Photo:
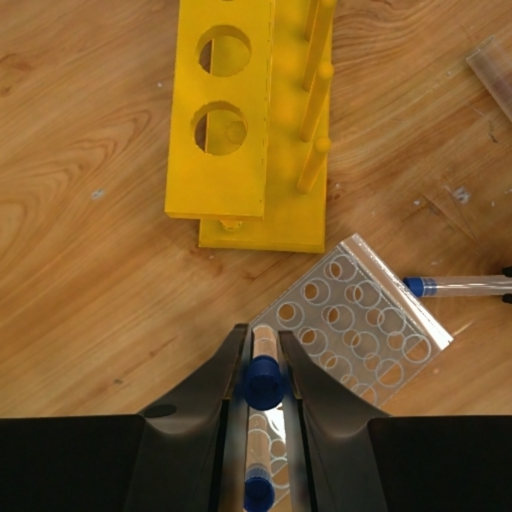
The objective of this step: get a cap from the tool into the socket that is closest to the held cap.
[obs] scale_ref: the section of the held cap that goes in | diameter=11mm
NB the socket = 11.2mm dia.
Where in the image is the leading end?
[263, 367]

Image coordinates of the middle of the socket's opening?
[265, 353]

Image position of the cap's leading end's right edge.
[279, 367]

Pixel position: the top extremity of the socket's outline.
[265, 338]

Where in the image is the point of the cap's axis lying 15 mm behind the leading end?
[263, 390]

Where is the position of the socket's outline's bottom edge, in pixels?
[265, 367]

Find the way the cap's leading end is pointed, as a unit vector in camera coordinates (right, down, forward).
[0.03, -0.19, 0.98]

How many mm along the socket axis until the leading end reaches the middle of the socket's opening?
Hard to tell from nearly end-on: roughly 7 to 23 mm. A look from the side would help.

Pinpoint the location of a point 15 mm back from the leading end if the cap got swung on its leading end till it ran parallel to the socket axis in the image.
[264, 377]

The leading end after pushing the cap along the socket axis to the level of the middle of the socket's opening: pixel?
[263, 358]

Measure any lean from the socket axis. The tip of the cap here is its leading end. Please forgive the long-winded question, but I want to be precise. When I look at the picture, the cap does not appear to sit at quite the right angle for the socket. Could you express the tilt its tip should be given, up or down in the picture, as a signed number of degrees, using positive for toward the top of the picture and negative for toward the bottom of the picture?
-15.9°

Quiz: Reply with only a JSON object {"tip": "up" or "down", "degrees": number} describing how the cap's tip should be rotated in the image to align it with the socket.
{"tip": "down", "degrees": 15.9}

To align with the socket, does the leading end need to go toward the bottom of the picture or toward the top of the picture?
up

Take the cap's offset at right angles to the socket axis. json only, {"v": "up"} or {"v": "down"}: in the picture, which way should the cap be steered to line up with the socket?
{"v": "up"}
